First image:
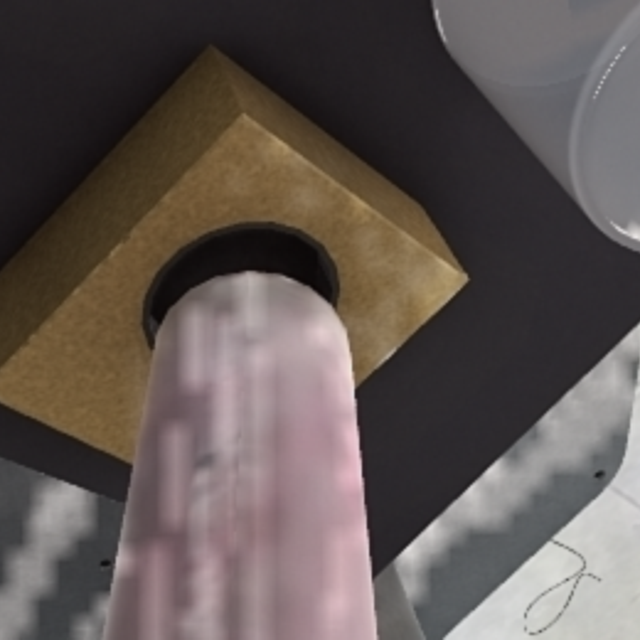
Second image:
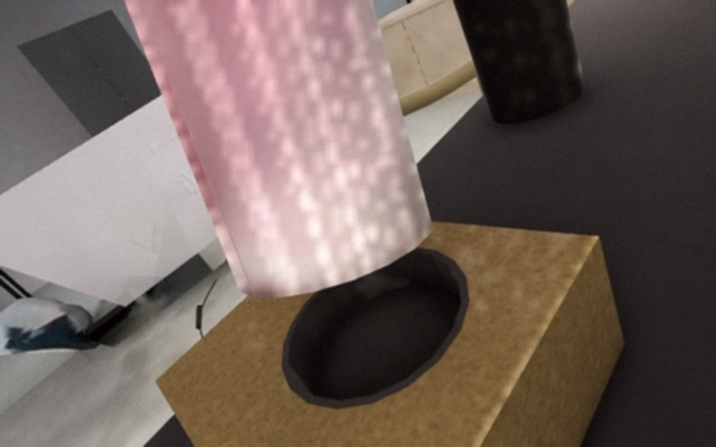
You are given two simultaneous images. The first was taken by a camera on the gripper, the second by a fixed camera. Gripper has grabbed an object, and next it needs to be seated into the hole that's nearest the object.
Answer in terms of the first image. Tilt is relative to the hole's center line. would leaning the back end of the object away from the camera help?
yes
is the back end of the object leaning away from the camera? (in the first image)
no
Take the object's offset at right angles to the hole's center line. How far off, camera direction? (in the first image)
0.9 mm too close to the camera.
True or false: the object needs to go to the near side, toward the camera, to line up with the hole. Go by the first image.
False
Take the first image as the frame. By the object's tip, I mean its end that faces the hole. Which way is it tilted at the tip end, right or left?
right
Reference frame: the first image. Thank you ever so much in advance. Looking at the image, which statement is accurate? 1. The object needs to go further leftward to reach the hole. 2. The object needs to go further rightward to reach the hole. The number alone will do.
2
